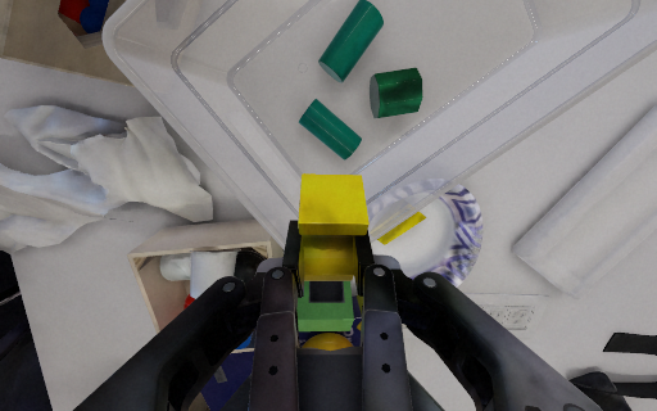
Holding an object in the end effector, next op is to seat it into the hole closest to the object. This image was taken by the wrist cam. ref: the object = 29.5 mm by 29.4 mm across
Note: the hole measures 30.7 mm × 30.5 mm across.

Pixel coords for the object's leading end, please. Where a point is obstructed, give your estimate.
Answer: [327, 258]
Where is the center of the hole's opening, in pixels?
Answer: [326, 285]
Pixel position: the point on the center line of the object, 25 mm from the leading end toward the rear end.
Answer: [329, 236]
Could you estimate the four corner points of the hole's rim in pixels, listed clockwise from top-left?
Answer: [310, 270], [341, 271], [343, 301], [310, 301]
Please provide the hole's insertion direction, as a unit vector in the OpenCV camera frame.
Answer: [-0.06, 0.68, 0.73]
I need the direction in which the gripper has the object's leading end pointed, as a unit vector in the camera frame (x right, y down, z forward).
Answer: [-0.05, 0.63, 0.77]
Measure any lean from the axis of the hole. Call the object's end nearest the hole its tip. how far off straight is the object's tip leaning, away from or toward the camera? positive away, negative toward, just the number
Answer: +4°
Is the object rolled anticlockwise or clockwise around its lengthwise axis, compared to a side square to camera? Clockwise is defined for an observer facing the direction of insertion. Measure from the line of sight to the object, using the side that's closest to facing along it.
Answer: anticlockwise
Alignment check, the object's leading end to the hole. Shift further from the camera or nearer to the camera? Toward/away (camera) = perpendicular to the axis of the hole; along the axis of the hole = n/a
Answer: further
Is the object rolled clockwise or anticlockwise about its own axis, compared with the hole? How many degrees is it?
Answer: 0 deg
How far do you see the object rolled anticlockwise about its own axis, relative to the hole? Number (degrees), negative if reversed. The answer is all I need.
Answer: 0
